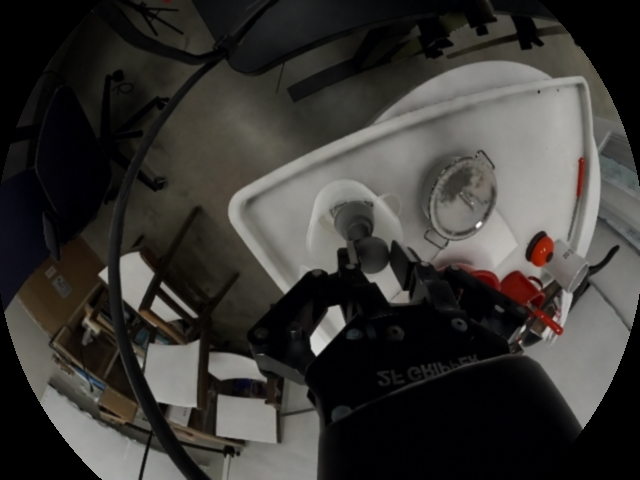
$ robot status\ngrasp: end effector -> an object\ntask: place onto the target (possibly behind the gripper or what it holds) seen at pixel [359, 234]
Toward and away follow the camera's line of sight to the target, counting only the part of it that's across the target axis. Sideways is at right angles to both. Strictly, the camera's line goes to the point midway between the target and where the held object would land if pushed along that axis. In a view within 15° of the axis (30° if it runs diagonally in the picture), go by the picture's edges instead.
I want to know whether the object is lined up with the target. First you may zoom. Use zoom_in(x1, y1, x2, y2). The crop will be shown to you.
zoom_in(320, 190, 420, 290)
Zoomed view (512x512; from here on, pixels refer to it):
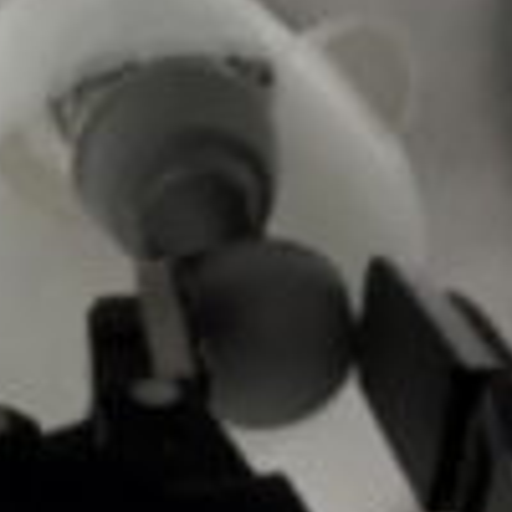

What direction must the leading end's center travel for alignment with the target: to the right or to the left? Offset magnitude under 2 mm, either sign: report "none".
left

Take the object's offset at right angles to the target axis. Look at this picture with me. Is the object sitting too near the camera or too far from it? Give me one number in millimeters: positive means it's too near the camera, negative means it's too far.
-6 mm

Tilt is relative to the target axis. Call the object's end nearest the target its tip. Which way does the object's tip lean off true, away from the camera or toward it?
Away

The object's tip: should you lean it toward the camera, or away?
toward

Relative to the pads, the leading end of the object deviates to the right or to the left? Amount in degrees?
0°
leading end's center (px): [259, 327]
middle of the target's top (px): [200, 225]
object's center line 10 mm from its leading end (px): [272, 358]
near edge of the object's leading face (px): [228, 245]
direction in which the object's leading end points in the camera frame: [0.02, -0.39, 0.92]
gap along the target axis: 25 mm
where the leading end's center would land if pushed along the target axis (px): [228, 247]
